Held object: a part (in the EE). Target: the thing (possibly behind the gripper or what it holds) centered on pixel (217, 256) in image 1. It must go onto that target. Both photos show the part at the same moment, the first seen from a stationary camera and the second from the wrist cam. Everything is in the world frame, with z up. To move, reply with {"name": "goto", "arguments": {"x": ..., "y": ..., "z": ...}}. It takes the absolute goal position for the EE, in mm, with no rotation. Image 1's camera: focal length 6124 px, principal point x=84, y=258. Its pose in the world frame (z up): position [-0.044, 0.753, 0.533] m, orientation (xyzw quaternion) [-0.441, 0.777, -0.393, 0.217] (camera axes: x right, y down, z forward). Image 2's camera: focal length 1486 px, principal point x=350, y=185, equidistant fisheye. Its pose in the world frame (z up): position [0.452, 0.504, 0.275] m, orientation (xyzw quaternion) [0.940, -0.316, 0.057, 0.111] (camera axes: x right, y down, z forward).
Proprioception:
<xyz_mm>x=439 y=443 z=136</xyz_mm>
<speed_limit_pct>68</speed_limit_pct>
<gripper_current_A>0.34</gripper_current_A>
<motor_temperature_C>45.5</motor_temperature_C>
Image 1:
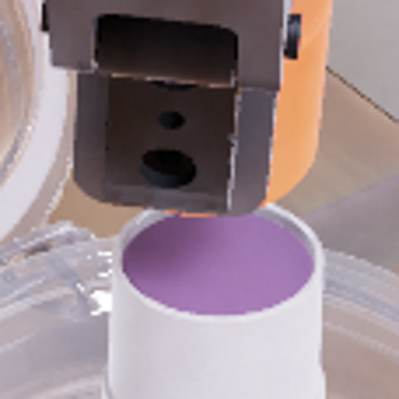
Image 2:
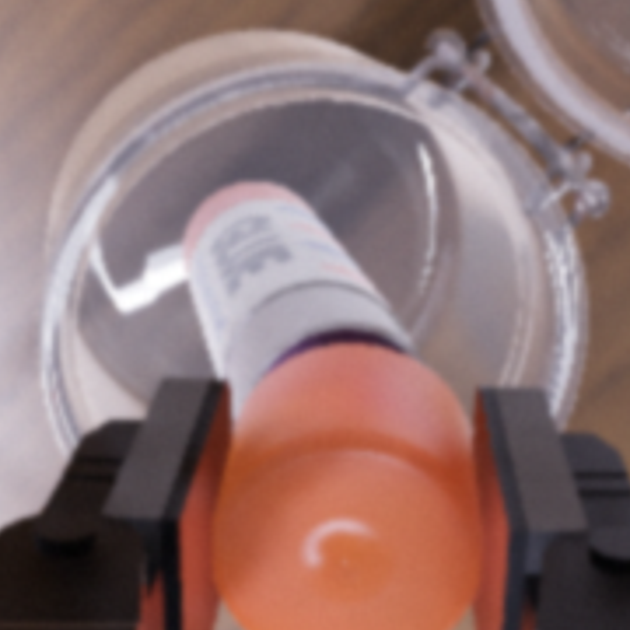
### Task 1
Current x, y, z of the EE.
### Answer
x=439 y=443 z=136
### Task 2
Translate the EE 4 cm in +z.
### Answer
{"name": "goto", "arguments": {"x": 439, "y": 443, "z": 176}}
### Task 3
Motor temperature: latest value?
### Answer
45.5 C
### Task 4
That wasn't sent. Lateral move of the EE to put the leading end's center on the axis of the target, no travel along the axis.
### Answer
{"name": "goto", "arguments": {"x": 440, "y": 440, "z": 136}}
